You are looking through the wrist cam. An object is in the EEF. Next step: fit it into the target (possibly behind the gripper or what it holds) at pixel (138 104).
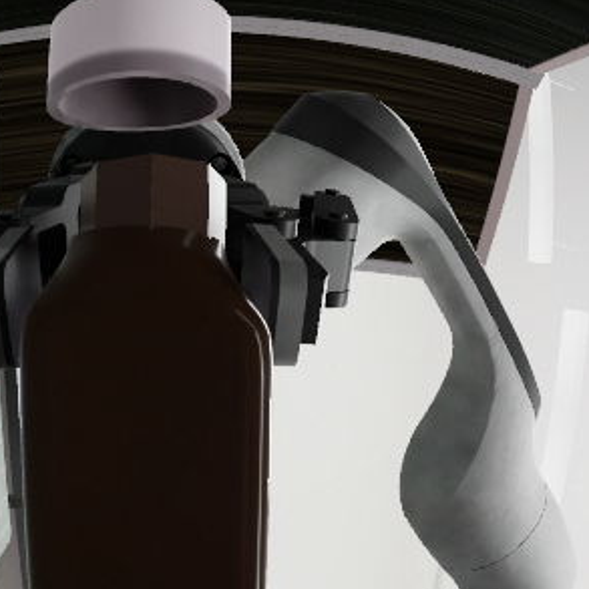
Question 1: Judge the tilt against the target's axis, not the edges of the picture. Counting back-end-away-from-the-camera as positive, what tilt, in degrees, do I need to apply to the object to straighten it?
8.1 degrees

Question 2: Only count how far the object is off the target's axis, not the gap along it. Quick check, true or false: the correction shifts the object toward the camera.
True

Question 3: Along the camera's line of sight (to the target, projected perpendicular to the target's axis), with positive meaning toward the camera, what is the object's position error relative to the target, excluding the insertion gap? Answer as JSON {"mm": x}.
{"mm": -7.2}

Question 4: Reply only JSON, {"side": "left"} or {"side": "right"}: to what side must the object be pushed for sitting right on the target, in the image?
{"side": "left"}

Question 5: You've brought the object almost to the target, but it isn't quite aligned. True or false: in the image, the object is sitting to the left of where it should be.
False

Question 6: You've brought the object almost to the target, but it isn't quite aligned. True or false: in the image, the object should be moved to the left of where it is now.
True
